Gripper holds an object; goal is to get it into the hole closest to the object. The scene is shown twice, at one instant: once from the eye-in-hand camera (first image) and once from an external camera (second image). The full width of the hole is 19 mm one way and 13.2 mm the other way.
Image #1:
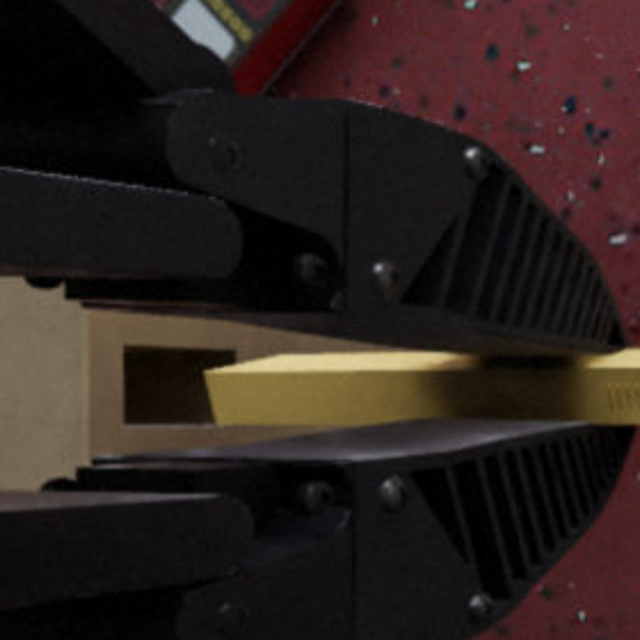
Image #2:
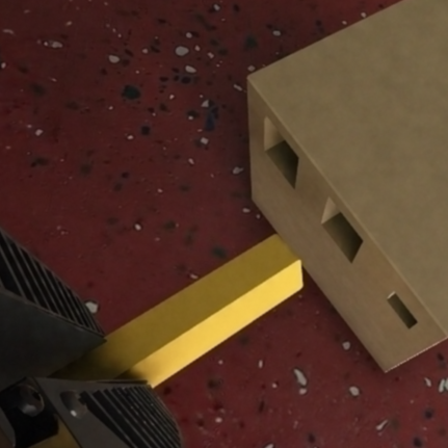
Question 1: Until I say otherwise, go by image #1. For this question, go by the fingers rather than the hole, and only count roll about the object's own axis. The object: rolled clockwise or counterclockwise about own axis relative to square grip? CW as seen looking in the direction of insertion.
Counterclockwise

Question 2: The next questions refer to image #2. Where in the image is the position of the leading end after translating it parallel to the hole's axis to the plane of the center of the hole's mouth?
(340, 228)

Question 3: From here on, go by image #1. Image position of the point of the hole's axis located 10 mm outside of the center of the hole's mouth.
(235, 386)

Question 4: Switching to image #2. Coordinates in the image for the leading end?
(290, 260)

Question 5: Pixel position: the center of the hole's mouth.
(340, 231)

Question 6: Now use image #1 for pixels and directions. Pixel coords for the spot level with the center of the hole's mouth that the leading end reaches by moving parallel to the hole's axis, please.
(172, 389)

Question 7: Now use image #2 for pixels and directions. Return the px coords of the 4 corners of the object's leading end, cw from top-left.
(277, 232), (300, 258), (303, 287), (282, 263)

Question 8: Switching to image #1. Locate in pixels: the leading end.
(249, 388)

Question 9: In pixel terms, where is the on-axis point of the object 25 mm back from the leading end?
(380, 387)

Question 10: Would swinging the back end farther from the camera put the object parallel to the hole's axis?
Yes

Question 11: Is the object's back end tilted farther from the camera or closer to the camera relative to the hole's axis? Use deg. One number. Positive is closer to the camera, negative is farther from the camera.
3

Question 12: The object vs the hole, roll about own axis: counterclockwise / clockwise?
Counterclockwise

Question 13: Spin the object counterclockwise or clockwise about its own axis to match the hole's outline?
Clockwise

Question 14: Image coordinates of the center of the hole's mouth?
(182, 387)

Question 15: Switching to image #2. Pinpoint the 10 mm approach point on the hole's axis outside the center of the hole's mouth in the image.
(306, 254)

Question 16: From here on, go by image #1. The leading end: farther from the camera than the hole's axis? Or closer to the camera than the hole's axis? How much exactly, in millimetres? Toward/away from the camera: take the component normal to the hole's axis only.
1.7 mm closer

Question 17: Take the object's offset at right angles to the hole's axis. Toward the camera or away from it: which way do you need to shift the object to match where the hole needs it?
Away

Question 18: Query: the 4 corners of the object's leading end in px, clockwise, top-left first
(200, 372), (283, 354), (294, 403), (212, 424)

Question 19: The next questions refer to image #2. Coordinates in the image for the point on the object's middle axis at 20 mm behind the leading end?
(213, 310)

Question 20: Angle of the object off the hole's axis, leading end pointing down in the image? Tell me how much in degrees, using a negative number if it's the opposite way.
1

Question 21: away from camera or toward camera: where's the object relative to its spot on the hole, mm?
toward camera, 1.6 mm

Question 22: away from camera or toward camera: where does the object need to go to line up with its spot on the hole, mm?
away from camera, 1.6 mm
